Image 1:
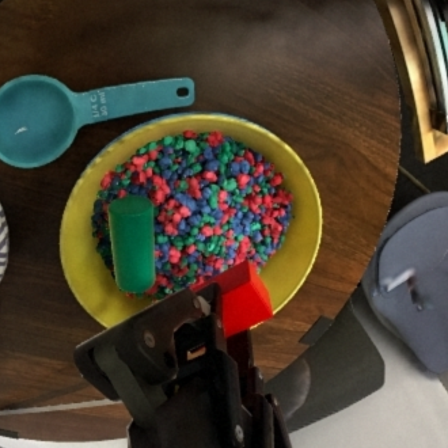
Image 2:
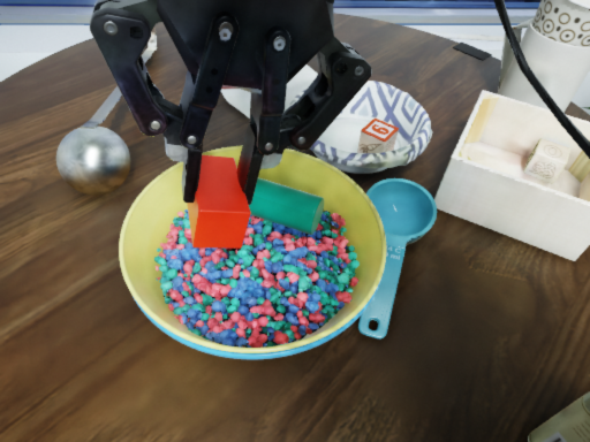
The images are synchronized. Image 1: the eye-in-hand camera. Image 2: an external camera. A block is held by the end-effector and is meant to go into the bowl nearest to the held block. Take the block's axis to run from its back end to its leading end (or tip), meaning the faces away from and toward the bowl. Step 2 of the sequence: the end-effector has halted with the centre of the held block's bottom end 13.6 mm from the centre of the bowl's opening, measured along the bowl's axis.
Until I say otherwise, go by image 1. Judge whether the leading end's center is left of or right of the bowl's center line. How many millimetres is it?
Right, 4.2 mm
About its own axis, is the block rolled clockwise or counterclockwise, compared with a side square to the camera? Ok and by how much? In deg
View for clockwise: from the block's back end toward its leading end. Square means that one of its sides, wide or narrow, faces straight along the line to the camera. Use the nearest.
Counterclockwise, 33°
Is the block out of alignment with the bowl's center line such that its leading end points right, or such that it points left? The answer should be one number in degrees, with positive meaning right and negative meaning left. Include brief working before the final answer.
Leading end at (219,295)
10 mm back along its center line: (219,304)
If it were straight, that would be at (222,305)
The difference has a component of 3.0 px left
At about 1.56 px/mm, that's 3.0 / 1.56 = 1.9 mm
Its back end leans asin(1.9 / 10) = 11° that way, so its leading end points right
Final answer: 11
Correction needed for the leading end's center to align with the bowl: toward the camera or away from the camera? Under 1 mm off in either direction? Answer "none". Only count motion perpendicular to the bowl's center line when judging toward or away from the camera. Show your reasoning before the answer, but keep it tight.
Image 1: leading end at (219,295), bowl at (198,252)
Image 2: leading end at (211,217), bowl at (257,229)
Let g be the gap along the axis, d the offset away from image 1's camera, and s the offset to the right in image 1
s ≈ 4.2 mm
In image 1 it looks 31.2 mm out along the axis: 0.57 g + 0.82 d - 0.01 s = 31.2
In image 2 it looks -29.0 mm across the axis (right is positive): -0.99 d - 0.14 s = -29.0
Solving: g = 13.5 mm, d = 28.7 mm
Final answer: Toward
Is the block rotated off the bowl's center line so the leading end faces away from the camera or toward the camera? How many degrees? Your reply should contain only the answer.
Away, 11°
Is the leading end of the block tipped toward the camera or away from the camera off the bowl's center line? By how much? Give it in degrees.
Away, 11°
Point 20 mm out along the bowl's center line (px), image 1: (204,271)
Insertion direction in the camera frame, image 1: [-0.18, -0.65, 0.74]
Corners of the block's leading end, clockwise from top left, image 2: (184,189), (227,191), (241,249), (192,248)
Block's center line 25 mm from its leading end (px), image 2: (217,185)
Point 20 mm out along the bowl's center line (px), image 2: (256,209)
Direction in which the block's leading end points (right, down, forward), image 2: [-0.25, 0.77, 0.59]
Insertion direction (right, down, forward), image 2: [-0.05, 0.67, 0.74]
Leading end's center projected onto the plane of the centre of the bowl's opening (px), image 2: (213,231)
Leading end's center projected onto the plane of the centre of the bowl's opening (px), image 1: (215,282)
